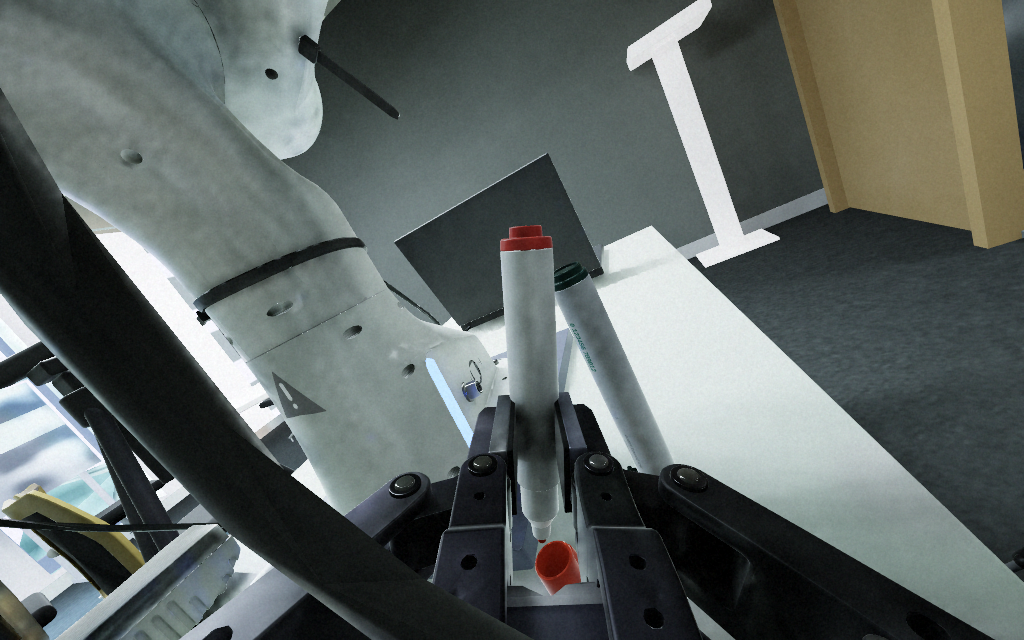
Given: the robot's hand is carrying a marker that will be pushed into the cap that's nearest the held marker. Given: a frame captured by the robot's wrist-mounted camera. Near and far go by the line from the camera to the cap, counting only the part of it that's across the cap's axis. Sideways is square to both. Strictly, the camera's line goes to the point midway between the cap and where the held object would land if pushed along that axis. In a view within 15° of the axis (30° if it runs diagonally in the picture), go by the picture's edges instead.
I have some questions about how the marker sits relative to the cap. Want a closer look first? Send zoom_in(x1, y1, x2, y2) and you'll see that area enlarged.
zoom_in(460, 480, 610, 630)
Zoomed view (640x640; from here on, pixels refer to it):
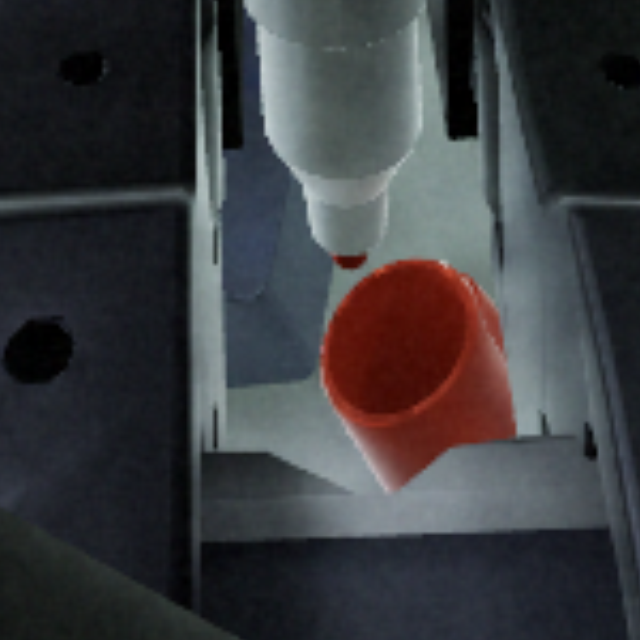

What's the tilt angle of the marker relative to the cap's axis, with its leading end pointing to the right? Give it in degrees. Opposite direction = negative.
-23
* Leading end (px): (350, 262)
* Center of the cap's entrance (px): (397, 337)
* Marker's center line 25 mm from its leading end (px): (337, 33)
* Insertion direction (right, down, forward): [0.46, 0.85, 0.24]
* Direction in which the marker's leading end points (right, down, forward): [0.06, 0.97, 0.22]
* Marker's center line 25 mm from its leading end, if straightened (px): (228, 68)
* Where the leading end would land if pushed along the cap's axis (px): (396, 337)
